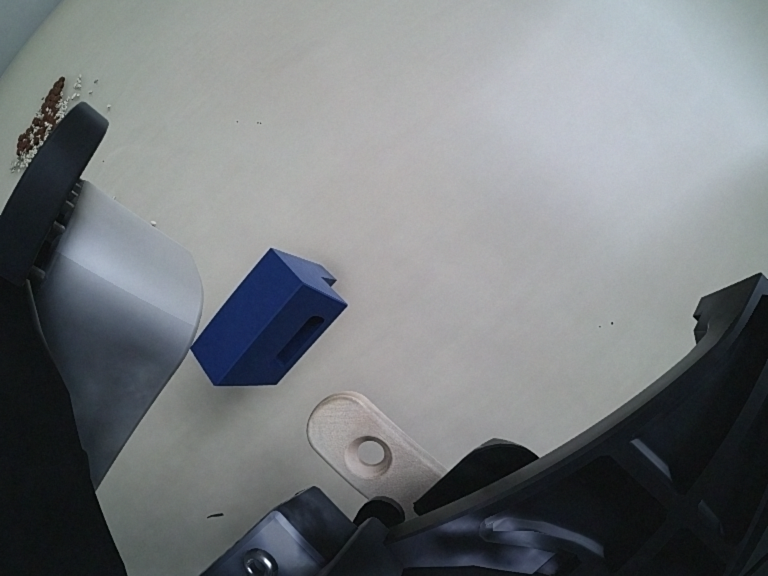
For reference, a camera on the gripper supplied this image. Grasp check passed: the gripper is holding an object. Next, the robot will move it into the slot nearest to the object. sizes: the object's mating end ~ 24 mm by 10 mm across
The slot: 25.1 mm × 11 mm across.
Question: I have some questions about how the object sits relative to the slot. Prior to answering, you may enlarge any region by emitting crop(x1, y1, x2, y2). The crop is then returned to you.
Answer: crop(210, 200, 490, 480)
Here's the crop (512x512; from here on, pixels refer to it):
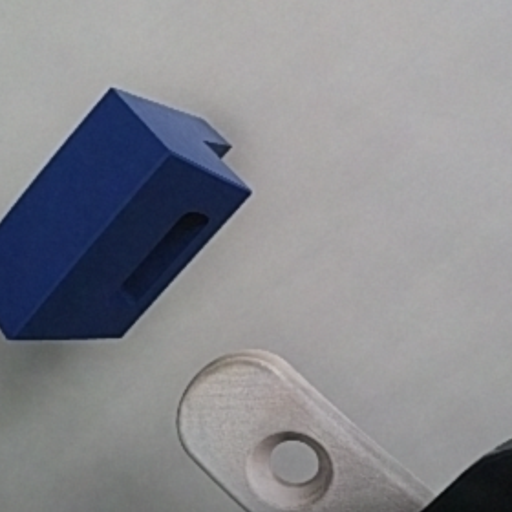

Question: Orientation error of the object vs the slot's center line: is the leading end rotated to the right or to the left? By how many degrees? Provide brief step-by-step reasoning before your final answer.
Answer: Leading end at (199, 371)
20 mm back along its center line: (280, 449)
If it were straight, that would be at (275, 454)
The difference has a component of 6.7 px to the right
At about 5.67 px/mm, that's 6.7 / 5.67 = 1.2 mm
Its back end leans asin(1.2 / 20) = 3° that way, so its leading end points to the left
Answer: Left, 3 deg

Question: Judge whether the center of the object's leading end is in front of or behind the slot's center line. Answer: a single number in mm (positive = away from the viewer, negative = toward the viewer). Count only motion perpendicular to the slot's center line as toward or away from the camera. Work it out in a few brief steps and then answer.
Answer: Leading end at (199, 371), slot at (157, 262)
Gap along the axis ≈ 20.9 mm
Pushed straight in, it lands at (128, 288)
Its miss has a component of 1.6 px away from the viewer
Scale that way ≈ 2.07 px/mm
Offset = 1.6 / 2.07 = 0.8 mm
Answer: 0.8

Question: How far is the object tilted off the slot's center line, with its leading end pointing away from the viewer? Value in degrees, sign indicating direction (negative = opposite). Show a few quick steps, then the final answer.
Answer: If it were straight, the object would be seen about 76° from end-on
It's seen about 85° from end-on
Its back end leans 85 - 76 = 9° away from the viewer, so its leading end points toward the viewer
Answer: -9

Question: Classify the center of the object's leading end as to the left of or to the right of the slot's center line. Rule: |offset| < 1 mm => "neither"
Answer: Left
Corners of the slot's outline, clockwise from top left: (188, 209), (213, 217), (131, 308), (101, 307)
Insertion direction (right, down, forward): [-0.69, -0.64, 0.34]
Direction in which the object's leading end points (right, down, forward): [-0.72, -0.67, 0.17]
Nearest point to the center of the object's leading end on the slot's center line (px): (230, 343)
